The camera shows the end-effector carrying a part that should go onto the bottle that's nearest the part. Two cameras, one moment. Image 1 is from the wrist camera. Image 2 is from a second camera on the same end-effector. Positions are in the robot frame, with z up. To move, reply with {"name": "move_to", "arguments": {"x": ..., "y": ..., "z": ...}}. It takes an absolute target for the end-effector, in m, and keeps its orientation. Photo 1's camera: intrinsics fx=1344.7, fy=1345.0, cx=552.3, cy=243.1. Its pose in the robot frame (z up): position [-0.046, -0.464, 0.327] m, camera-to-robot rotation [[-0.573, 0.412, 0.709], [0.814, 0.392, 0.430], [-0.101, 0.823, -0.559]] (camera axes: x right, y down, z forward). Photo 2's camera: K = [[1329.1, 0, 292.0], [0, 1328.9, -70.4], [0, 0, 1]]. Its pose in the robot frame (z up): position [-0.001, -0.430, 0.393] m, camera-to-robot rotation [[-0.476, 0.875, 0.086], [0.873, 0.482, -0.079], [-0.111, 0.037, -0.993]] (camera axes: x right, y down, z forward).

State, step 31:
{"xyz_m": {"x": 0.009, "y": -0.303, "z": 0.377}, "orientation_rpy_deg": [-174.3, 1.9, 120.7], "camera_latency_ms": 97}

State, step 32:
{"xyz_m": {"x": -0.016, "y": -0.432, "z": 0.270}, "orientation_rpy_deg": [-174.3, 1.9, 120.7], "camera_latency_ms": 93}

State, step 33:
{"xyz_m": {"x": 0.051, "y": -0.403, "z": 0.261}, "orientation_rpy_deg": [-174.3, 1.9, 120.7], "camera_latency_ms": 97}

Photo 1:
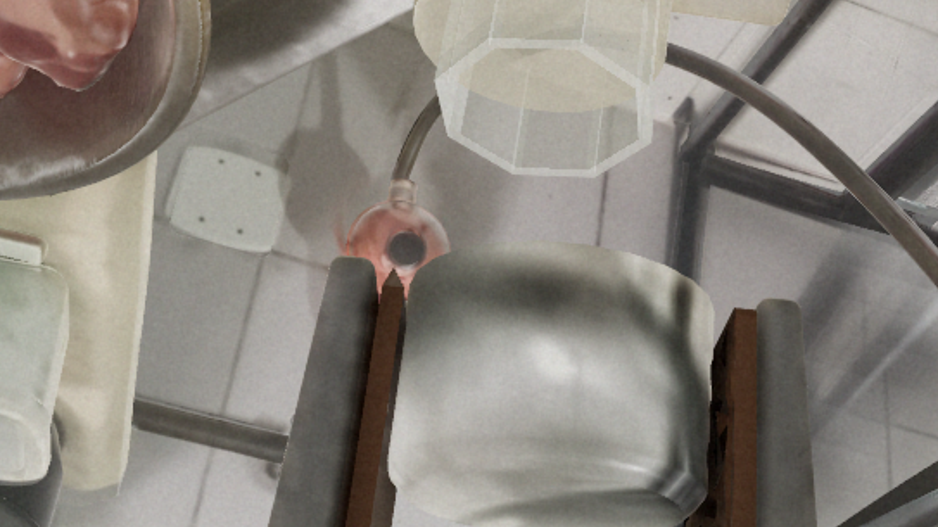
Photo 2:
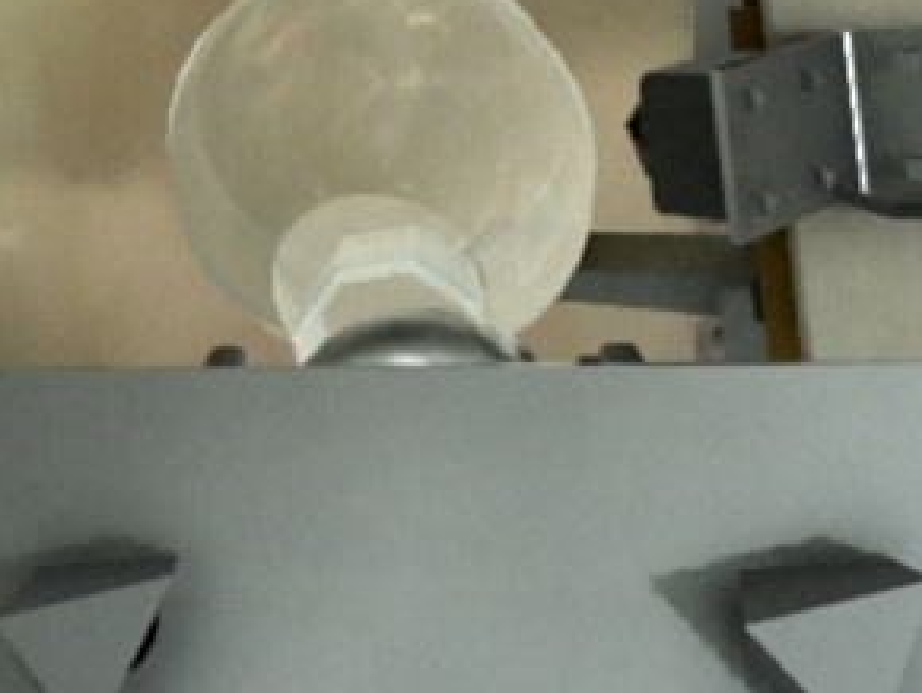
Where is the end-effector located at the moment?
{"x": 0.051, "y": -0.403, "z": 0.261}
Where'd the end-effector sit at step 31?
{"x": 0.009, "y": -0.303, "z": 0.377}
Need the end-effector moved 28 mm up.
{"name": "move_to", "arguments": {"x": 0.051, "y": -0.403, "z": 0.289}}
